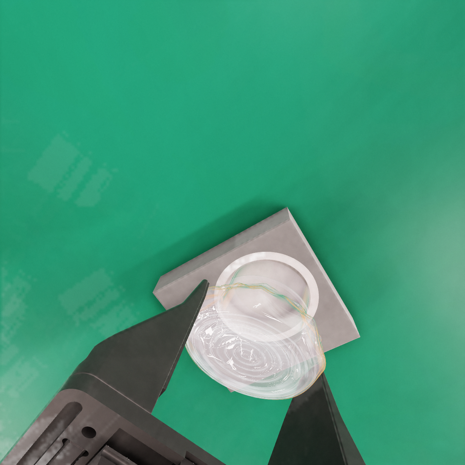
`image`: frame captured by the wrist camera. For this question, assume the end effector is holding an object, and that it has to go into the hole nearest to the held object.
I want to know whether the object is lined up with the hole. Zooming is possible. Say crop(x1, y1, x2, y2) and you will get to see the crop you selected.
crop(160, 160, 400, 400)
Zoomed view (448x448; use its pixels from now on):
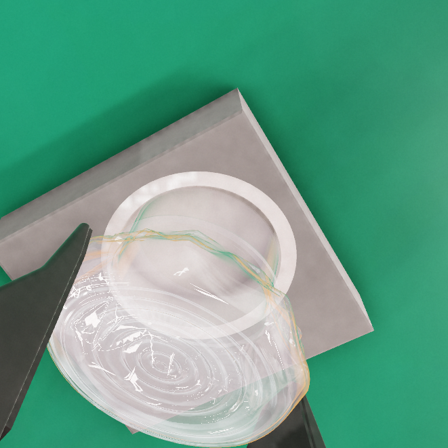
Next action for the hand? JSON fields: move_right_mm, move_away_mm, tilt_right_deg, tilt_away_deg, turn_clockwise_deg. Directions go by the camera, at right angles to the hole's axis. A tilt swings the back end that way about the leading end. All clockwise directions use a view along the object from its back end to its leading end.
{"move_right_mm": -2.2, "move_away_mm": 10.4, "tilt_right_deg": 16, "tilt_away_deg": -12, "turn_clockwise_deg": 0}
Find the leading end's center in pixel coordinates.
(204, 245)
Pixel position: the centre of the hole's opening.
(197, 259)
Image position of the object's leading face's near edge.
(197, 186)
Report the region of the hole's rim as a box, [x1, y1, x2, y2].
[116, 185, 280, 327]
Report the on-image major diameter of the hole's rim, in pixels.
165
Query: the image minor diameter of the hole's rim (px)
141
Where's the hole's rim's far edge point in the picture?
(201, 327)
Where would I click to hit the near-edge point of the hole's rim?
(193, 185)
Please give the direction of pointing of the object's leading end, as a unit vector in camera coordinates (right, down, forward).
[0.32, -0.56, 0.77]
